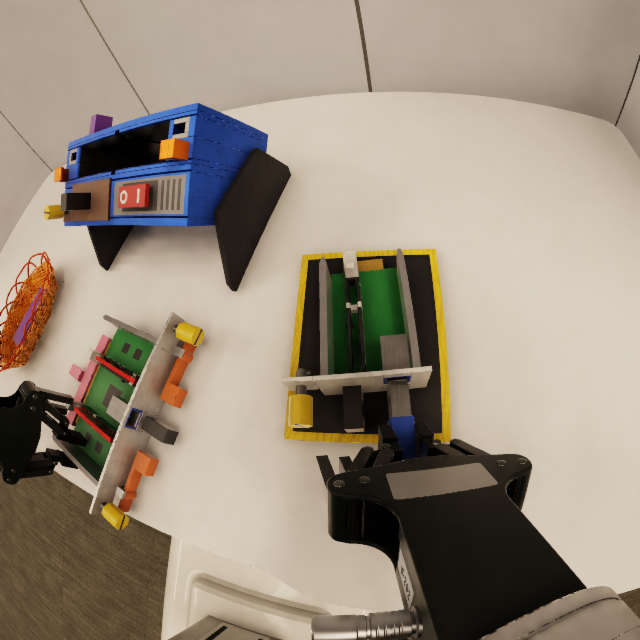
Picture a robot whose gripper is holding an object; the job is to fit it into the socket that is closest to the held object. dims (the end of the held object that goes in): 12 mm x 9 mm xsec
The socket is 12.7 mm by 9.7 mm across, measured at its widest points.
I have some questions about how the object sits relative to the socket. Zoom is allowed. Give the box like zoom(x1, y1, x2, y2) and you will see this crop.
zoom(330, 360, 430, 460)
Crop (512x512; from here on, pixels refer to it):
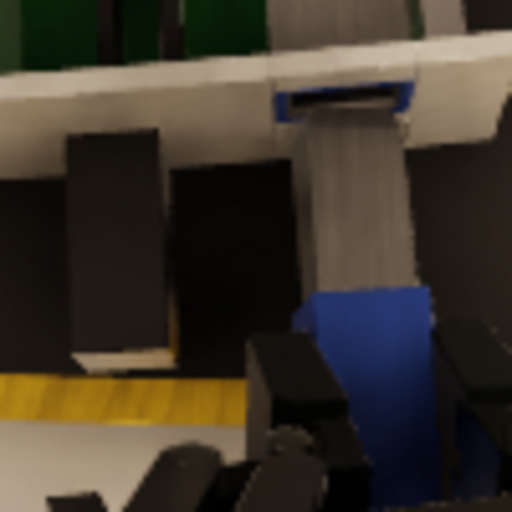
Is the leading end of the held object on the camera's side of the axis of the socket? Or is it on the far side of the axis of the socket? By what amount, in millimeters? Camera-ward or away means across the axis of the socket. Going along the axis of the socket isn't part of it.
Unclear from this view: somewhere between 5.0 mm to the camera's side and 5.0 mm to the far side. I'd look again from closer, or from another side.
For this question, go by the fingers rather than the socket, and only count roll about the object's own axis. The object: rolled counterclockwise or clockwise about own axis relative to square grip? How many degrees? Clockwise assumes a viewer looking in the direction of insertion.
1.6° clockwise
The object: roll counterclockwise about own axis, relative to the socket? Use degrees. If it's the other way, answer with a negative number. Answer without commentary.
-11.9
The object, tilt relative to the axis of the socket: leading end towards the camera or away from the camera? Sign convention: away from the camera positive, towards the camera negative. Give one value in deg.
1.9
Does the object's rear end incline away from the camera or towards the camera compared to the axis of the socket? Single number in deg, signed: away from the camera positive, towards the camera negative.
-1.9
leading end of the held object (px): (343, 116)
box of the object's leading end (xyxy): [293, 103, 394, 127]
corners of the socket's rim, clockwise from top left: (288, 95), (400, 84), (396, 109), (289, 119)
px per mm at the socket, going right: 8.2
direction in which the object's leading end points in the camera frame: [-0.01, -0.87, 0.49]
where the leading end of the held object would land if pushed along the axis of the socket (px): (342, 106)
